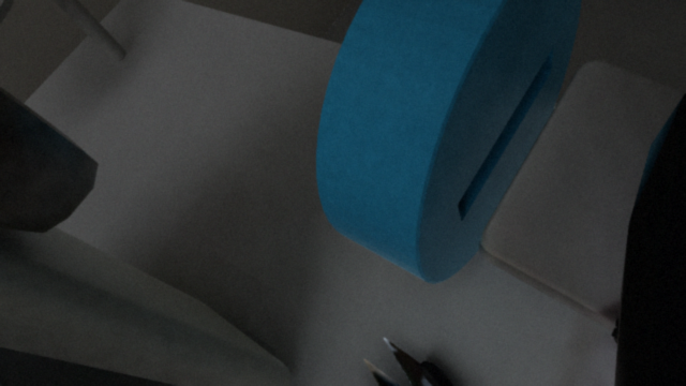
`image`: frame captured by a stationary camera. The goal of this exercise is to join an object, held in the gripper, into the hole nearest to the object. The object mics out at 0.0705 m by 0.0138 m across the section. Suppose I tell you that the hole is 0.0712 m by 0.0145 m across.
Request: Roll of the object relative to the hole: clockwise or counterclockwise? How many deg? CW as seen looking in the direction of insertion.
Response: counterclockwise, 2 degrees

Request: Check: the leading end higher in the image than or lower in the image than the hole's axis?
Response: lower

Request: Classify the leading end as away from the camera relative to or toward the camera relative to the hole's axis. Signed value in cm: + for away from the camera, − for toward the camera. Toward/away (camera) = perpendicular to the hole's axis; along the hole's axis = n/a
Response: -2.07

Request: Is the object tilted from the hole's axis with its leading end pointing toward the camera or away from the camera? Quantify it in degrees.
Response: toward, 9 degrees

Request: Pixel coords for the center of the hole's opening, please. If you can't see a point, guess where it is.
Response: (508,133)

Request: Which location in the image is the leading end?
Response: (529,153)

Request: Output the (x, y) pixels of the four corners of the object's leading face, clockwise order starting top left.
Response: (584,56), (572,81), (474,249), (477,238)

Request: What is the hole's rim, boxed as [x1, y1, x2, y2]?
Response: [457, 46, 553, 222]

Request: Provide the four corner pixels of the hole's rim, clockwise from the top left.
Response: (553,46), (551,72), (461,222), (457,204)

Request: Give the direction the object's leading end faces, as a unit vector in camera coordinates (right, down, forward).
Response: [-0.82, -0.47, 0.34]

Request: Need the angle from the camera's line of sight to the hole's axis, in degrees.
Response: 76 degrees

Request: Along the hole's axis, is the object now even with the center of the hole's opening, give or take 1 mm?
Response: no

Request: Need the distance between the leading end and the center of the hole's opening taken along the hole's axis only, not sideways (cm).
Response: 1.37 cm

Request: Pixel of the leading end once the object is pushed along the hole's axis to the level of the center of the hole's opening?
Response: (488,138)
